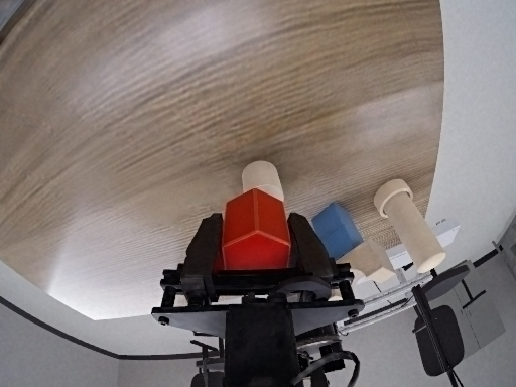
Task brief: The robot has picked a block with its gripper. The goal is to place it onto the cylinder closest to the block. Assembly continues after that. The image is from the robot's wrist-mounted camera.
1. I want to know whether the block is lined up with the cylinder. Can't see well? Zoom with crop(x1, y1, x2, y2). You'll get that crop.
crop(200, 170, 320, 290)
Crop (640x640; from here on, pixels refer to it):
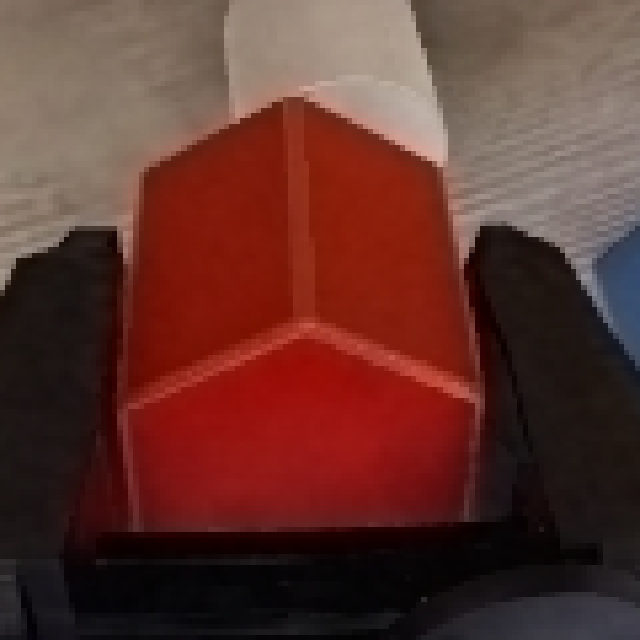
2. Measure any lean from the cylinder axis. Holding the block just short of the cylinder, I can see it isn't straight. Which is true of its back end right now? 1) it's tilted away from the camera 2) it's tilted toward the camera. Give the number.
2
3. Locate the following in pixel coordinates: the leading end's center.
[292, 233]
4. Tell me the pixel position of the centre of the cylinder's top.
[345, 162]
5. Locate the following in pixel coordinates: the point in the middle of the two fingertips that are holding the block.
[294, 302]
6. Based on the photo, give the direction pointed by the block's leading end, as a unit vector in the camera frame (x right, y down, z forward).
[-0.04, -0.58, 0.81]
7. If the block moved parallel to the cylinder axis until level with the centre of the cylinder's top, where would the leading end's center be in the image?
[283, 176]
